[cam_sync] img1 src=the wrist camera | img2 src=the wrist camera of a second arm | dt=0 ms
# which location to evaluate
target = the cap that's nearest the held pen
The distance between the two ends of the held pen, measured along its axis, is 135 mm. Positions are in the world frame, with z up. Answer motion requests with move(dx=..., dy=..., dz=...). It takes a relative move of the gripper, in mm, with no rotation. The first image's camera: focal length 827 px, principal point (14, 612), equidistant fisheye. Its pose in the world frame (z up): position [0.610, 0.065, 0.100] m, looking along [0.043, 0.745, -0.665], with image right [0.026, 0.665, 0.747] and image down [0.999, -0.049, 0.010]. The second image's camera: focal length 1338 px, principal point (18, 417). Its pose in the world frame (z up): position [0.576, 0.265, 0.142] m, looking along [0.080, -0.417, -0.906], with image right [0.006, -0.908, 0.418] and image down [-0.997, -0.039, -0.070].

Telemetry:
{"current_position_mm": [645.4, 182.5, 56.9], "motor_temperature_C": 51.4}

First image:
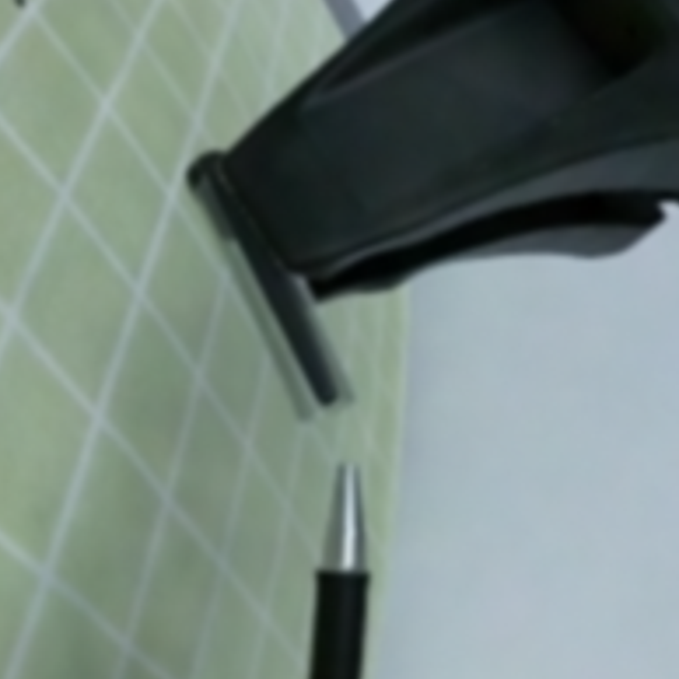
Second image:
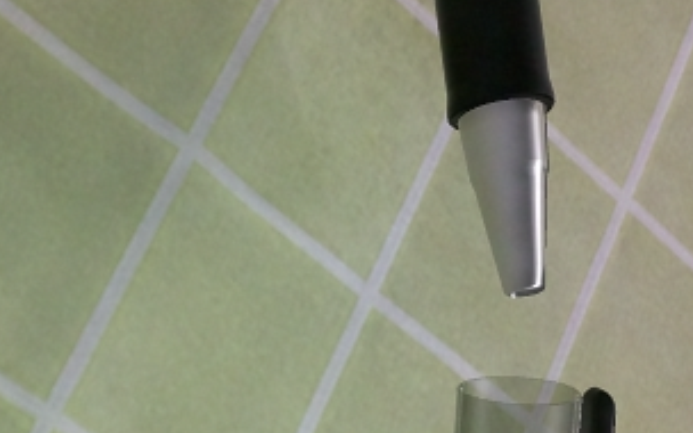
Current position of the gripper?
[645.4, 182.5, 56.9]
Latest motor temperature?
51.4 C
